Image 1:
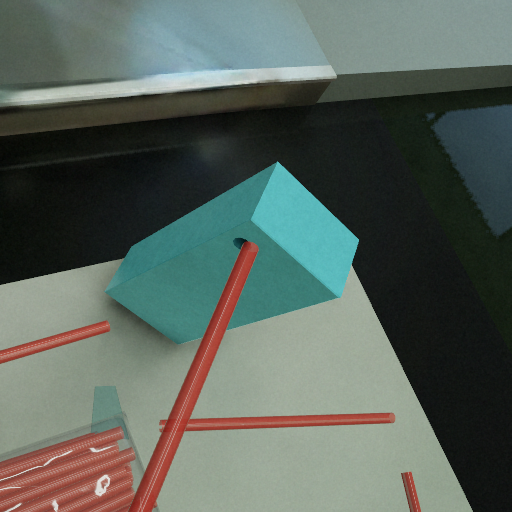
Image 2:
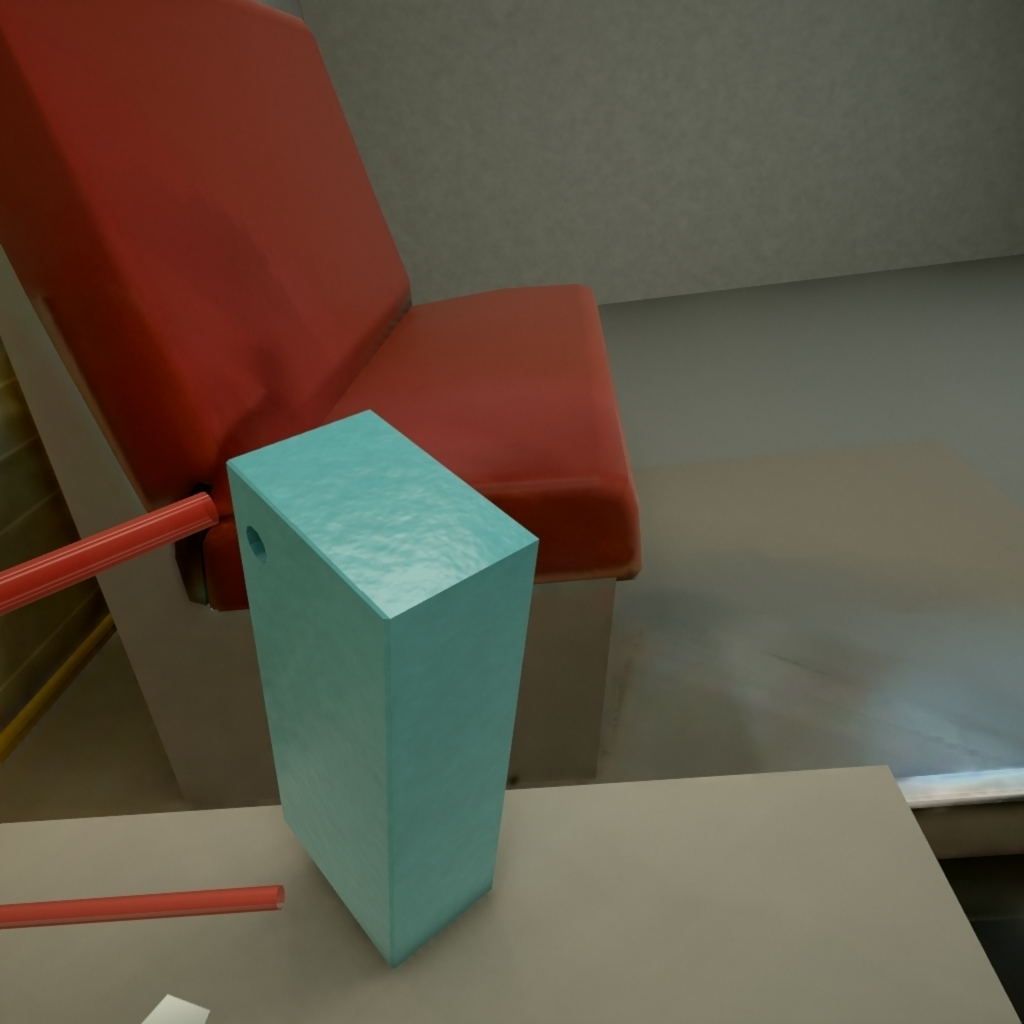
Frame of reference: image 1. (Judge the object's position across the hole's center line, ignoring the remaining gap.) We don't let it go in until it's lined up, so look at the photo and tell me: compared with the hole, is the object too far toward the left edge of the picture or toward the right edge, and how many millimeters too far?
Toward the right edge, 3.0 mm
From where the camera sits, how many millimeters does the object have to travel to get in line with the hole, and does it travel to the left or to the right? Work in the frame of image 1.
3.0 mm, to the left
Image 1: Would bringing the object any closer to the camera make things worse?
Yes
